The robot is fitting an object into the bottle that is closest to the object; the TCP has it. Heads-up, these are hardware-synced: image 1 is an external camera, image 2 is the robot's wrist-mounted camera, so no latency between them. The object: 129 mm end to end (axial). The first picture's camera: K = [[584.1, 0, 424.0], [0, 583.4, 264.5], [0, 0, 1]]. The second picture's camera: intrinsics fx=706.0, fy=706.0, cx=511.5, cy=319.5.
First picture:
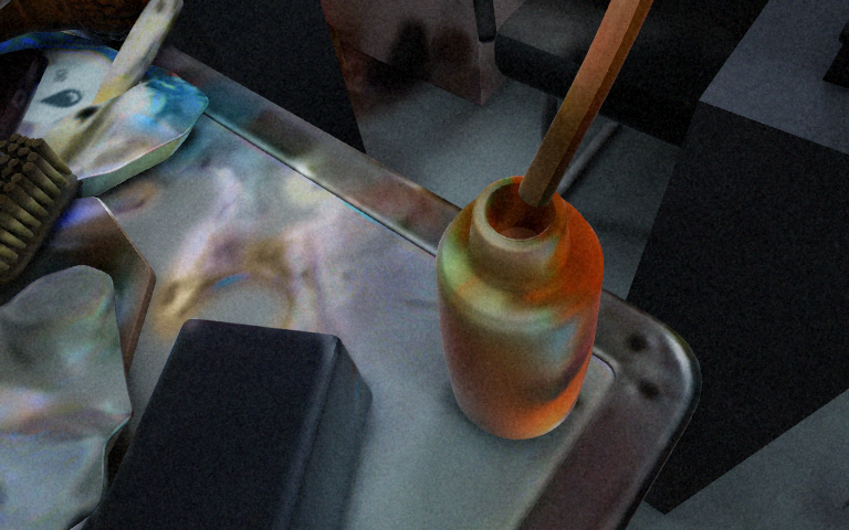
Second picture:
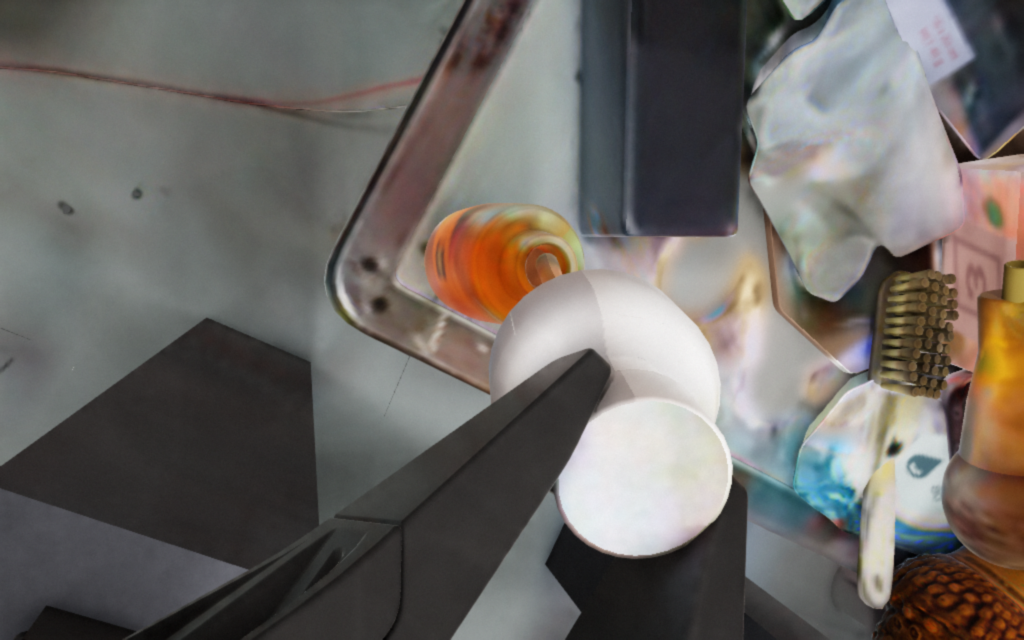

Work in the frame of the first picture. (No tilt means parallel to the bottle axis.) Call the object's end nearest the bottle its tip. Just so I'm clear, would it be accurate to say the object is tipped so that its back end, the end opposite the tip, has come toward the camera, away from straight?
No
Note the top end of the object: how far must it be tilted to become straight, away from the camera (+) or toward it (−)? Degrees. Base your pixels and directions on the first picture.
-9°
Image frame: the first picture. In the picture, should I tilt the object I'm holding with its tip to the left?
No
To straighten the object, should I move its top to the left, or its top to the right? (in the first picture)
Top to the left
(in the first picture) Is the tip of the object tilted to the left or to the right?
The tip is tilted to the left.
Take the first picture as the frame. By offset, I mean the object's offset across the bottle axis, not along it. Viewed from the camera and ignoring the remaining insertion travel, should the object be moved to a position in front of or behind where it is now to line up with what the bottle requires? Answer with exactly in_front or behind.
behind
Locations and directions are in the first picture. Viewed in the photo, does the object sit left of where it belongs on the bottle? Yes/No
No
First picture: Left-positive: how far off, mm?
-2.8 mm
